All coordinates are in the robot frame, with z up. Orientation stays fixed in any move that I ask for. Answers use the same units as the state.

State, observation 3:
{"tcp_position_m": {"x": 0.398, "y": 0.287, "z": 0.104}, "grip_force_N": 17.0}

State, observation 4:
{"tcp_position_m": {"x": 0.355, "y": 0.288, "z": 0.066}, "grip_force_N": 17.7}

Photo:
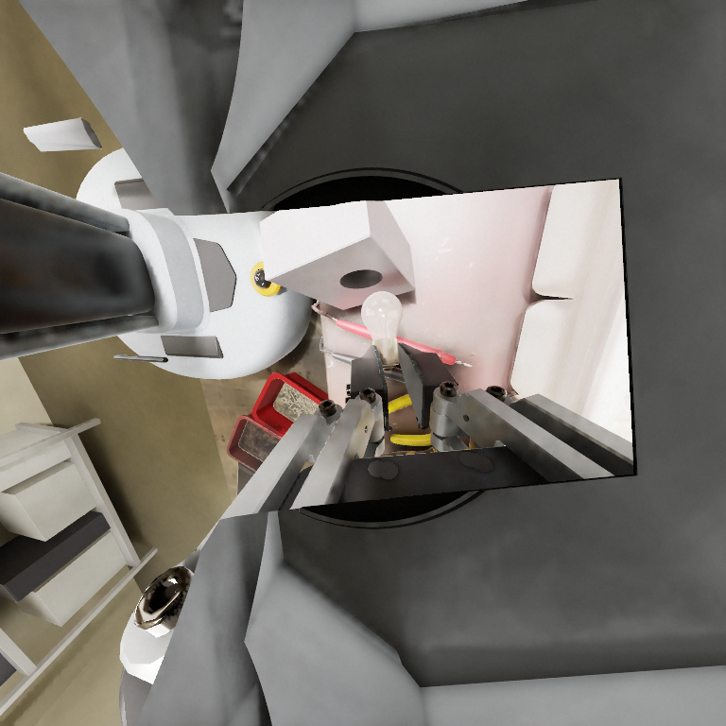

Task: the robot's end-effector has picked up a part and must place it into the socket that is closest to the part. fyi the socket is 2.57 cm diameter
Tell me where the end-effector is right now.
{"x": 0.355, "y": 0.288, "z": 0.066}

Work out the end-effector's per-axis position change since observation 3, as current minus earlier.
{"x": -0.043, "y": 0.001, "z": -0.038}

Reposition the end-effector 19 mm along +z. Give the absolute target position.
{"x": 0.355, "y": 0.288, "z": 0.085}
